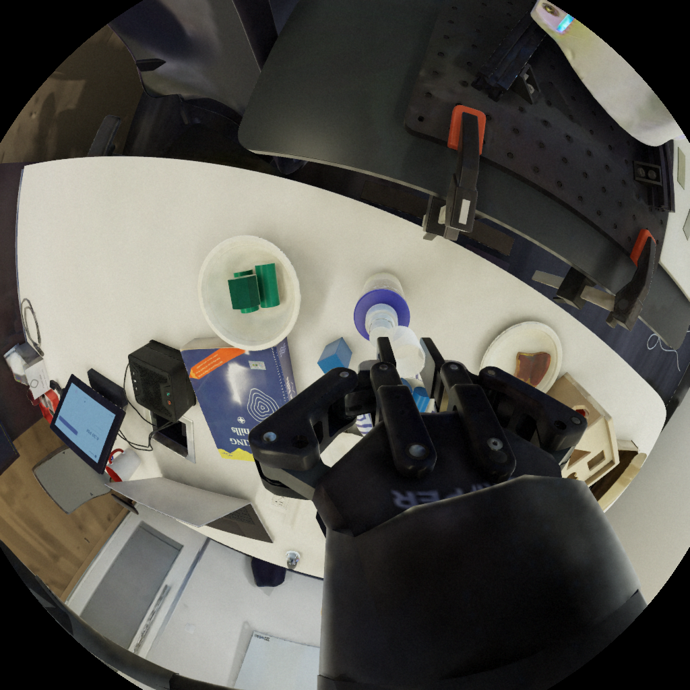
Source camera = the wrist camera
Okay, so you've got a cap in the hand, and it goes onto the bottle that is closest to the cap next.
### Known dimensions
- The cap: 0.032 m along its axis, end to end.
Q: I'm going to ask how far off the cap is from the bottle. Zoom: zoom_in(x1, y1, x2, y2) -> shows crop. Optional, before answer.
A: zoom_in(340, 290, 450, 400)
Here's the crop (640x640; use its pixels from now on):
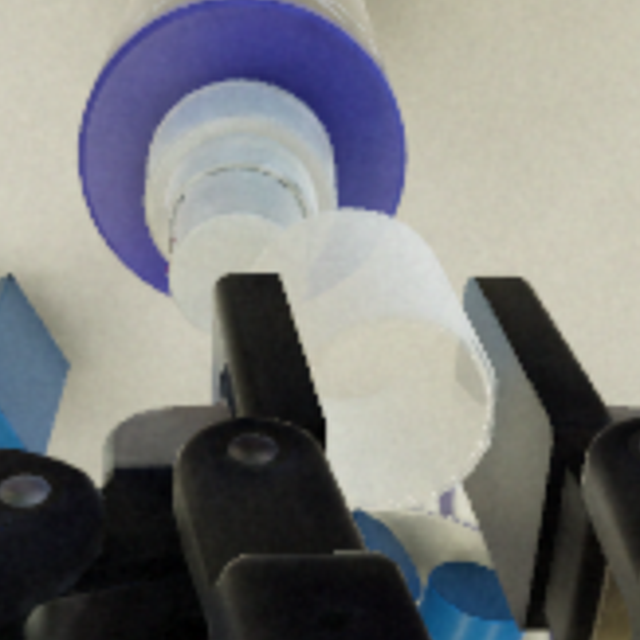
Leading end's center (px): (344, 309)
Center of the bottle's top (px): (237, 278)
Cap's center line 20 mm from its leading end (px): (374, 372)
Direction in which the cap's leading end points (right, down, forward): [0.03, -0.34, 0.94]
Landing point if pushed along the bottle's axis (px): (341, 277)
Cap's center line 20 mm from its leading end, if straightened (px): (352, 379)
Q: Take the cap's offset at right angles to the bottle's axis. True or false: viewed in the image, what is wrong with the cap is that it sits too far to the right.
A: True
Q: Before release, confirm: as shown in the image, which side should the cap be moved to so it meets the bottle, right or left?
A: Left
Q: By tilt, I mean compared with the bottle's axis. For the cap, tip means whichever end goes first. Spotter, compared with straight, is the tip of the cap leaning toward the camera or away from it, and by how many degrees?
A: Away from the camera, 2°
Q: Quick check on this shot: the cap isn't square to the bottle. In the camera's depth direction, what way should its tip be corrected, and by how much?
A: Toward the camera, 2°
